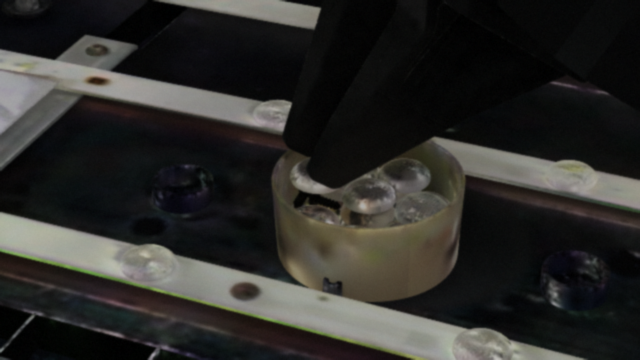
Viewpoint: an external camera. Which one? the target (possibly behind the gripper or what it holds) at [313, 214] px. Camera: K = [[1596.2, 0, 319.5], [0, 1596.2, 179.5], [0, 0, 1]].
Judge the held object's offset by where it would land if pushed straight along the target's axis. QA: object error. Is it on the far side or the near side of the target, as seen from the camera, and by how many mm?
Far side, 1.8 mm
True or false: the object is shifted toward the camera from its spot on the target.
False
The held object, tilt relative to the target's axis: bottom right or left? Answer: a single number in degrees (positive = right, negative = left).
0
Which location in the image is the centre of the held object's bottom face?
[318, 179]
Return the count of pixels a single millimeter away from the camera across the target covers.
1.9
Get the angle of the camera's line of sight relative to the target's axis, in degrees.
57°
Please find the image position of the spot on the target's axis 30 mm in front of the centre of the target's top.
[314, 122]
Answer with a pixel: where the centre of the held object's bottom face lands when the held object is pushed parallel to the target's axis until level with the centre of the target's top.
[317, 210]
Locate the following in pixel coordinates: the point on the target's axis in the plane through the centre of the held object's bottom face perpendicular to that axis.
[313, 182]
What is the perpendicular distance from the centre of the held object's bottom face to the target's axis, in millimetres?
2.1 mm
